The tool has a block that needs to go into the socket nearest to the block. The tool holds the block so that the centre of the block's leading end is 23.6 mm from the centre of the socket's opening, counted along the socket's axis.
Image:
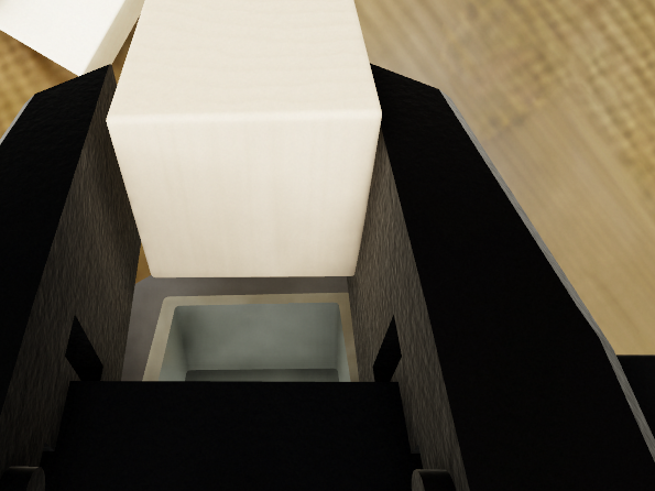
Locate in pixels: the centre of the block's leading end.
(253, 203)
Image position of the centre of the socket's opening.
(253, 368)
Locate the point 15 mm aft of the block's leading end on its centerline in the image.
(249, 128)
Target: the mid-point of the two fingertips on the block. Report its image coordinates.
(250, 143)
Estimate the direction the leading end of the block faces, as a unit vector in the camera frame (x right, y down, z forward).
[0.05, 0.71, 0.71]
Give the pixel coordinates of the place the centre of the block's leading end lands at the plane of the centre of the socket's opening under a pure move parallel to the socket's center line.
(262, 318)
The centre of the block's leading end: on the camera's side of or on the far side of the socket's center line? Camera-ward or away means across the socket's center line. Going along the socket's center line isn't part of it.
far side
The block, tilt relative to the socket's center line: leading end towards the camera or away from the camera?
away
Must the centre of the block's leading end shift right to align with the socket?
no
